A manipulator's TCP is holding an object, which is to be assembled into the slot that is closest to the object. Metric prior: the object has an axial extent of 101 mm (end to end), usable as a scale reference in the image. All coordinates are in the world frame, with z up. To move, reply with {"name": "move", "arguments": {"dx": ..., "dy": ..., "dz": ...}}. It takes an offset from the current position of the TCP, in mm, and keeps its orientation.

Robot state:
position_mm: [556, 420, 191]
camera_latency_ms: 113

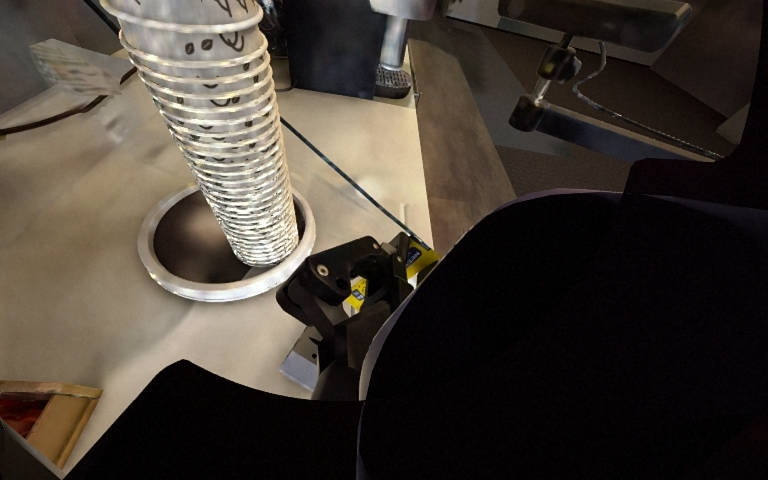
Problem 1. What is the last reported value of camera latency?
113 ms
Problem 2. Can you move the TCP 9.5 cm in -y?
{"name": "move", "arguments": {"dx": 0, "dy": -95, "dz": 0}}
